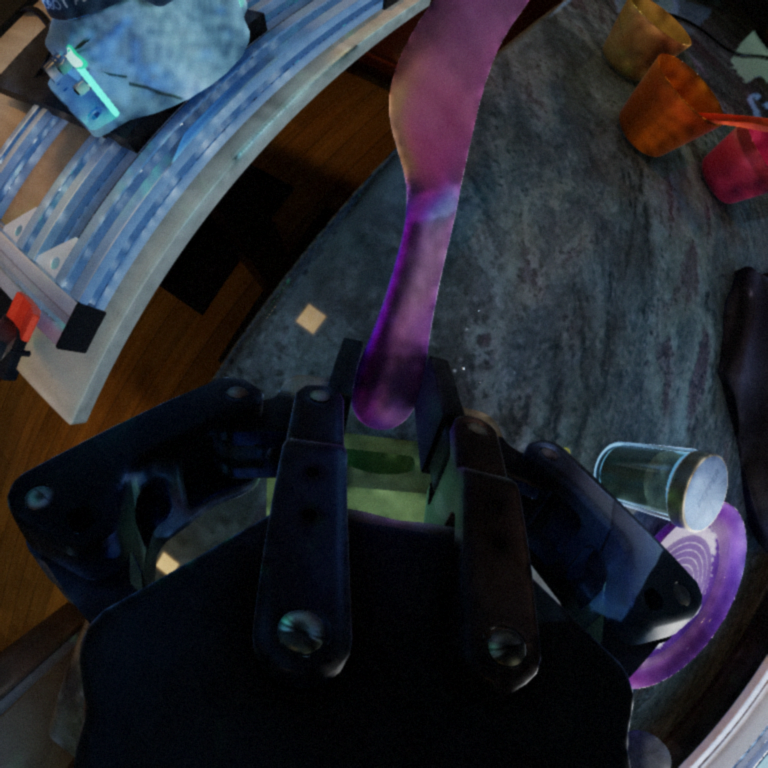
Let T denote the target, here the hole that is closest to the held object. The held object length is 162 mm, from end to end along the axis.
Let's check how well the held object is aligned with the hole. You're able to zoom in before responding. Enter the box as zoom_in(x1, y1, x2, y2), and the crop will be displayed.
zoom_in(140, 170, 520, 550)
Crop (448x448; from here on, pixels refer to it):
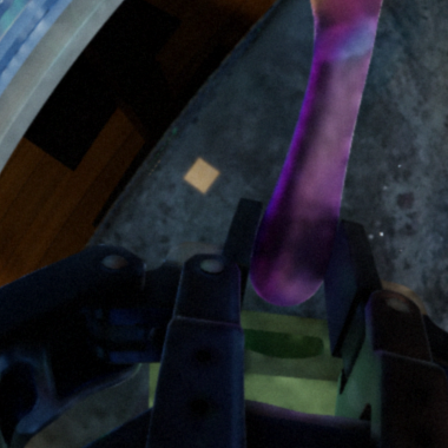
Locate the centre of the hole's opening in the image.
(283, 345)
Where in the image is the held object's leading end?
(281, 299)
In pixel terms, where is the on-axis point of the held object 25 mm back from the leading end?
(297, 238)
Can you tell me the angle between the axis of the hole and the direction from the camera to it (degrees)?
50.1
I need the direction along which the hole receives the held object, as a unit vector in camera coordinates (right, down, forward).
[-0.21, 0.86, 0.48]
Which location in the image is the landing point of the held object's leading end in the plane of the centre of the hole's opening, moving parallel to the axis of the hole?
(271, 339)
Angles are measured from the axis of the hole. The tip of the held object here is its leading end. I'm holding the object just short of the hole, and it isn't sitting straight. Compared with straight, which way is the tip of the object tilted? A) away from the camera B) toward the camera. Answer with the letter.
A
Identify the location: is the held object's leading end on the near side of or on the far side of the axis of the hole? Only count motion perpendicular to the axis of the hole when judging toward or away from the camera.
far side
